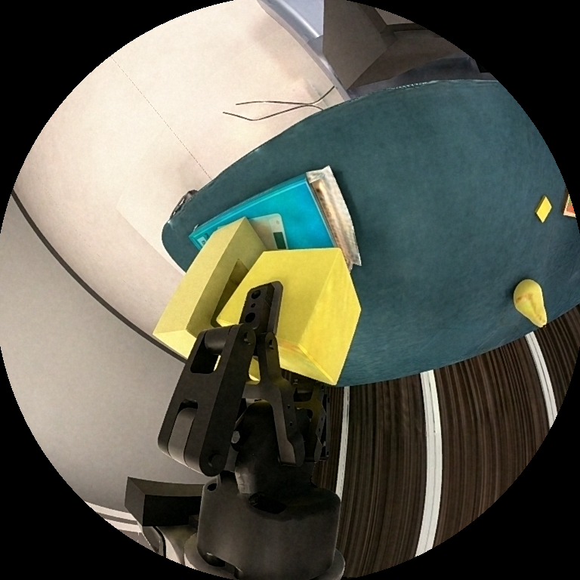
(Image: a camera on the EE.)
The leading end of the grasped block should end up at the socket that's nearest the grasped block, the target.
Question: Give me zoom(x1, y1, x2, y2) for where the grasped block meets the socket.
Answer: zoom(140, 190, 350, 400)
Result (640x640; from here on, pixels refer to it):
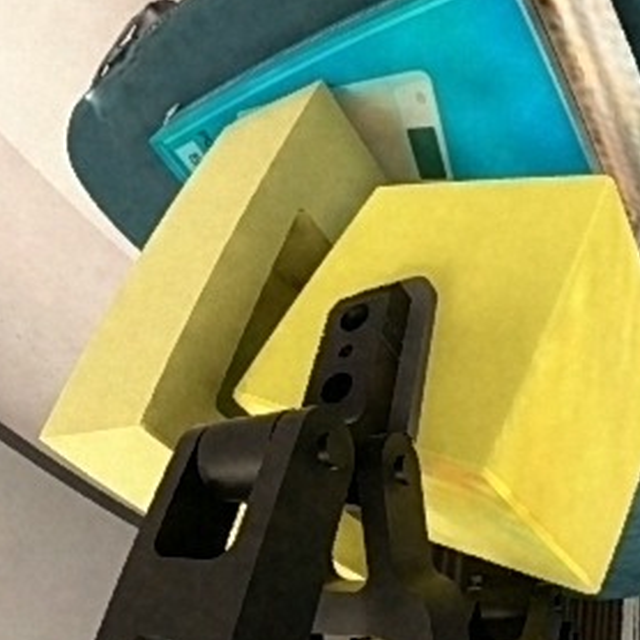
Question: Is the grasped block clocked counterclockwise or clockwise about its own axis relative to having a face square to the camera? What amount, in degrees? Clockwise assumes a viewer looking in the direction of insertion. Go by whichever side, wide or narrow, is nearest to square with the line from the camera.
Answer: 29.0° clockwise
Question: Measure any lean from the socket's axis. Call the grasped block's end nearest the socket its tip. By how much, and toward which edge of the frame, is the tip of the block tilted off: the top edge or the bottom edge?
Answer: 14.8° toward the top edge
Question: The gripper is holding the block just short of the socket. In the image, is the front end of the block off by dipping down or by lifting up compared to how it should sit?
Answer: up
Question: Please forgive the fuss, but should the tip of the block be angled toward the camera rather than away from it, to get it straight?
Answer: Yes
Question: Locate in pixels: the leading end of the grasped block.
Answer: (378, 364)
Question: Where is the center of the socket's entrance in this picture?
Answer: (336, 372)
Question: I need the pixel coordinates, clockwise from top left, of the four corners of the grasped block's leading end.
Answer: (373, 184), (479, 342), (387, 524), (227, 395)
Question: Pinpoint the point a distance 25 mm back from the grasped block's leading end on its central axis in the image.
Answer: (448, 375)
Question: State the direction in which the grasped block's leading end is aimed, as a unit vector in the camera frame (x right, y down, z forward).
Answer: [-0.80, -0.06, 0.59]
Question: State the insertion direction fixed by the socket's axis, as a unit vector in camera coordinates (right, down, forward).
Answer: [-0.90, 0.21, 0.39]
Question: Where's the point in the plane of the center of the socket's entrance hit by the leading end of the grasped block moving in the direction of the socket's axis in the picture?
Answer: (336, 371)
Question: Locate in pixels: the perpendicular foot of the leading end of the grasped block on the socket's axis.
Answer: (378, 364)
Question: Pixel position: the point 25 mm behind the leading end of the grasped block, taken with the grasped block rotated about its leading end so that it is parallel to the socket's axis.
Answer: (457, 348)
